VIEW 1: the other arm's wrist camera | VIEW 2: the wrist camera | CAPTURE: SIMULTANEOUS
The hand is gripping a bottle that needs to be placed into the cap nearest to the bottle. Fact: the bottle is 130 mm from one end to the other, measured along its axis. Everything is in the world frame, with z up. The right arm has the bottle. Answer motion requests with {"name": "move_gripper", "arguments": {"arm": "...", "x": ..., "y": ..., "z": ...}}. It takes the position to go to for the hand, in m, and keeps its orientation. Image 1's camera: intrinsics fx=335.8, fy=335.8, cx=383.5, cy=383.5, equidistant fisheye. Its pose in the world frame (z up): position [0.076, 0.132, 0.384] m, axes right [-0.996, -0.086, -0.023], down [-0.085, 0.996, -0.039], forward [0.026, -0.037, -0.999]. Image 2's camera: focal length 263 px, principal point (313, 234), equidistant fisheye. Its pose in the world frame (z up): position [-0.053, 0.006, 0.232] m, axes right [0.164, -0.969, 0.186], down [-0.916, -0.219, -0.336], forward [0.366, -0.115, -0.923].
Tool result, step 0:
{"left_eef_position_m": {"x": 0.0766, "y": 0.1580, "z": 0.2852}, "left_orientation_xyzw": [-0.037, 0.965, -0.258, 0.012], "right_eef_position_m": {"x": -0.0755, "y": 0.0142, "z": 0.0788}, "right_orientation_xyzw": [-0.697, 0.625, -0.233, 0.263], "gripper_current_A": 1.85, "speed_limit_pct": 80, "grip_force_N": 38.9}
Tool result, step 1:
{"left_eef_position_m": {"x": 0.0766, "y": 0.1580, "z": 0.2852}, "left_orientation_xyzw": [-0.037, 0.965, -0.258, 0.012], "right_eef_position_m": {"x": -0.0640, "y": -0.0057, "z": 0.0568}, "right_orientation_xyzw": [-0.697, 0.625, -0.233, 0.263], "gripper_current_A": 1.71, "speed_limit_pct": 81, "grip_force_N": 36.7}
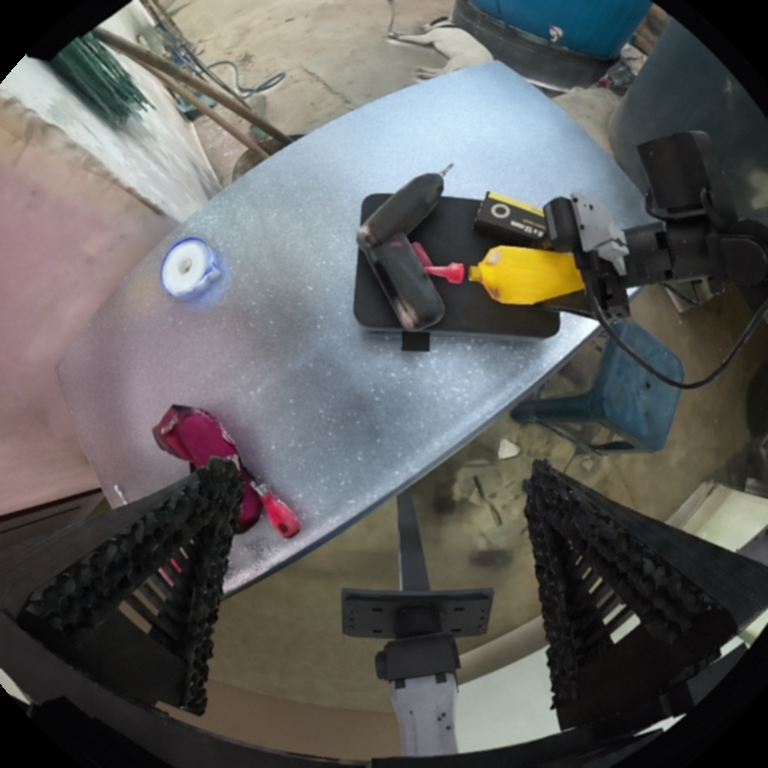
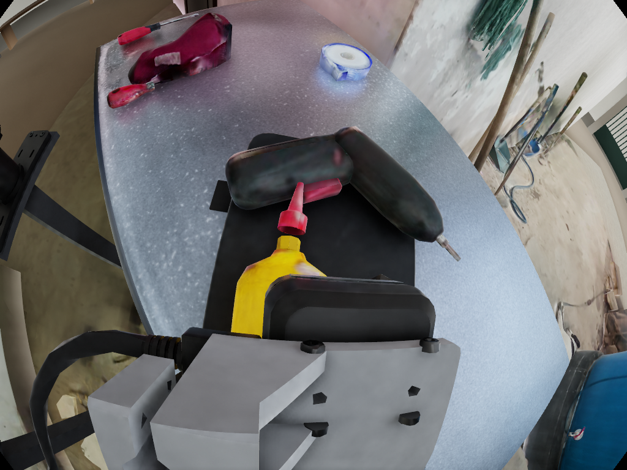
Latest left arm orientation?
[-0.037, 0.965, -0.258, 0.012]

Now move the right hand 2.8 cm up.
{"name": "move_gripper", "arguments": {"arm": "right", "x": -0.0640, "y": -0.0057, "z": 0.0848}}
